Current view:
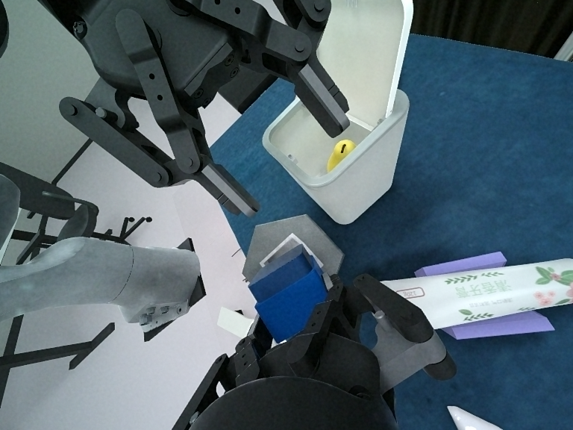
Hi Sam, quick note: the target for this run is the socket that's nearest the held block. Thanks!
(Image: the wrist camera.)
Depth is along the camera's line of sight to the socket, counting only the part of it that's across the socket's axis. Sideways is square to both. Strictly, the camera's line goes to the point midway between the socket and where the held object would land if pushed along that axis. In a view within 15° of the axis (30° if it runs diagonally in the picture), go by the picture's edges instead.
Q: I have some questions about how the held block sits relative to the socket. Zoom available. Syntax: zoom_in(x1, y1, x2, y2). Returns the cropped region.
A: zoom_in(220, 220, 360, 360)
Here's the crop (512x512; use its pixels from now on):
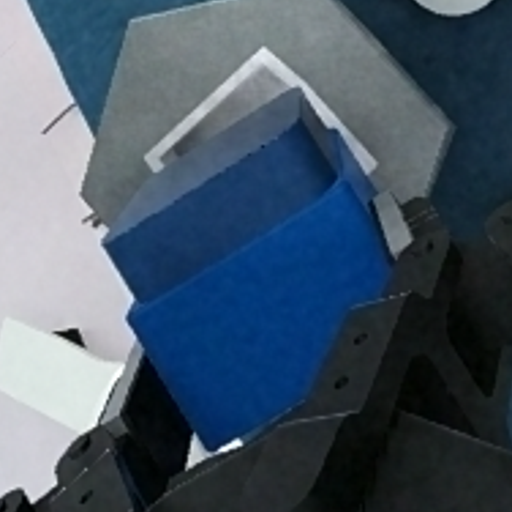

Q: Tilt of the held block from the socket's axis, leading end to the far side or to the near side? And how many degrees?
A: Far side, 3°

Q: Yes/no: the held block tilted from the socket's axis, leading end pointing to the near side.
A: No

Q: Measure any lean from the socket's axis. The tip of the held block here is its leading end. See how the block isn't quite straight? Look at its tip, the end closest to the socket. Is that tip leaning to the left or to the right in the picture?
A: Left

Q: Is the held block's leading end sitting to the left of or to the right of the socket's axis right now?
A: Right

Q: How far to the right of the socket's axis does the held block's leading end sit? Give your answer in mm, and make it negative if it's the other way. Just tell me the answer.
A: 10.3

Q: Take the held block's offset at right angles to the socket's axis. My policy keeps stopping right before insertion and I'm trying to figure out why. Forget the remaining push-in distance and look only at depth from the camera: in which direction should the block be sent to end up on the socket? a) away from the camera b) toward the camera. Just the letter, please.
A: a

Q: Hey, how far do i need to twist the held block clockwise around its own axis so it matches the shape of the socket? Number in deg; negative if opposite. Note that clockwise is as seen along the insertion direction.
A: -10

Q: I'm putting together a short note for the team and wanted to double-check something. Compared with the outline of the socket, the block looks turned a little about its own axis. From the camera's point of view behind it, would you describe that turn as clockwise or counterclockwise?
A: Clockwise
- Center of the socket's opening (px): (255,162)
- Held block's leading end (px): (268,202)
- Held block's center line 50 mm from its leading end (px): (260,268)
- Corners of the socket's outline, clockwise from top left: (154,161), (266,58), (361,164), (244,265)
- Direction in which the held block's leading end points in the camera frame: [0.08, -0.01, 1.00]
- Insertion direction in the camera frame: [0.17, -0.03, 0.99]

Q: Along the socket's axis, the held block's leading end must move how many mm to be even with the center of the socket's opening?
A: Hard to tell at this size: roughly 56 to 87 mm. A closer look would settle it.
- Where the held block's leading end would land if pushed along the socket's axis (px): (288,150)
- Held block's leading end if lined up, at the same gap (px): (226,218)
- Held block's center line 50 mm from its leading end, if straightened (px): (243,270)
